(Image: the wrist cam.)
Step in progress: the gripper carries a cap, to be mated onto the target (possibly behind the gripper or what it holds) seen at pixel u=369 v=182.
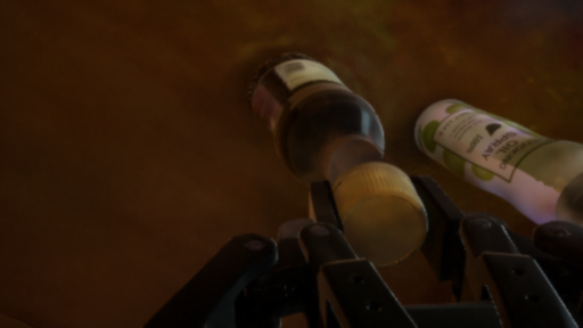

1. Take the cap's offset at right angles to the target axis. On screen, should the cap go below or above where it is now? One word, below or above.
above
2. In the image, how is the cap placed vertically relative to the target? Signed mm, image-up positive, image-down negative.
-2 mm
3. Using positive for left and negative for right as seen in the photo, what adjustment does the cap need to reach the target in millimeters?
-5 mm
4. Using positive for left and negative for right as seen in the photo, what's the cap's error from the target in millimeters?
+5 mm
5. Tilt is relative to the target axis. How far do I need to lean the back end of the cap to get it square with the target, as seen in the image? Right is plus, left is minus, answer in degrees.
9°
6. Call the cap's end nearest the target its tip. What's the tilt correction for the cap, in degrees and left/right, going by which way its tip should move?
9° left
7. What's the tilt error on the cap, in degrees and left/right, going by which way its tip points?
9° right
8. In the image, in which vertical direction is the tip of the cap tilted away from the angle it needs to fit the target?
Up
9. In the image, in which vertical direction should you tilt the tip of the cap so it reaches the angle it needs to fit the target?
Down
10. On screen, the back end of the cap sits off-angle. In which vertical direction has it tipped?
Down
